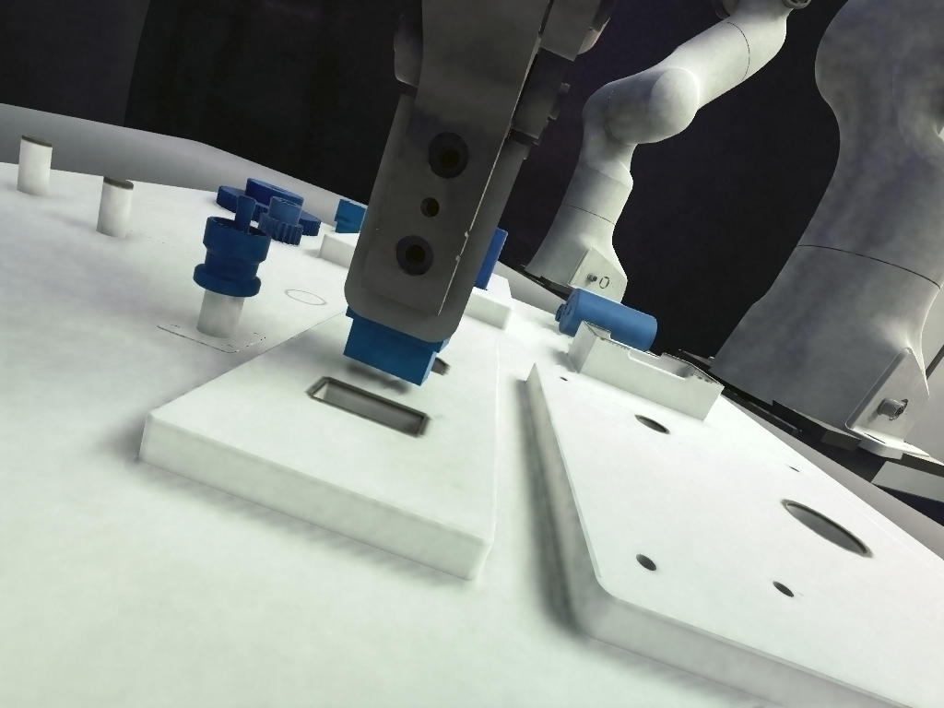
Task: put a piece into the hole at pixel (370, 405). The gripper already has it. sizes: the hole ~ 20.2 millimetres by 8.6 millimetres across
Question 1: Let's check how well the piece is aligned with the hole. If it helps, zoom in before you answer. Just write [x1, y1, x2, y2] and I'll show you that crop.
[210, 280, 440, 510]
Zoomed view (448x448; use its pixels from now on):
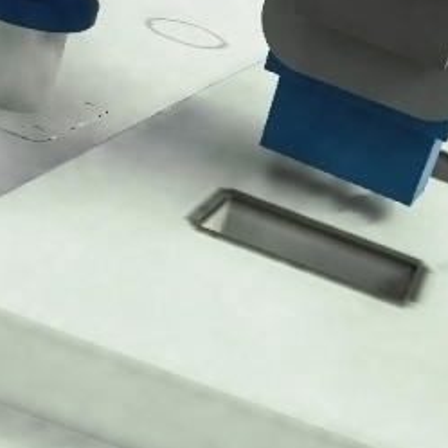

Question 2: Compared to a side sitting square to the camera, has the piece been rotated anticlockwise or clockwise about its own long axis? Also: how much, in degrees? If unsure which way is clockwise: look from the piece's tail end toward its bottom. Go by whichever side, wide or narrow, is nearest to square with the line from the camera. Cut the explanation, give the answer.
clockwise, 11 degrees

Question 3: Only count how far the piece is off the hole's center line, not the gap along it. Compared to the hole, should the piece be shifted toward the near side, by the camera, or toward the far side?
Toward the near side, 14.0 mm.

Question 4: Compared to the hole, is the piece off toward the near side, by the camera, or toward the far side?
Toward the far side, 14.0 mm.

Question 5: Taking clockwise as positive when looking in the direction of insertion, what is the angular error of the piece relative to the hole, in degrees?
4°

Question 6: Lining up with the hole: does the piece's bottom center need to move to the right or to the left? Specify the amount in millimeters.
left, 0.5 mm

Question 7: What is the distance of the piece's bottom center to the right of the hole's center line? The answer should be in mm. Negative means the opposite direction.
0.5
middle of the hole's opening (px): [312, 244]
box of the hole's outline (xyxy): [195, 192, 417, 300]
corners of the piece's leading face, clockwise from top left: [258, 145], [280, 131], [424, 190], [411, 208]
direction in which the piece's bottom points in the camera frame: [-0.36, 0.89, 0.27]
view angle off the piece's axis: 69 degrees
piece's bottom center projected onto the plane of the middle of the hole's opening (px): [335, 193]
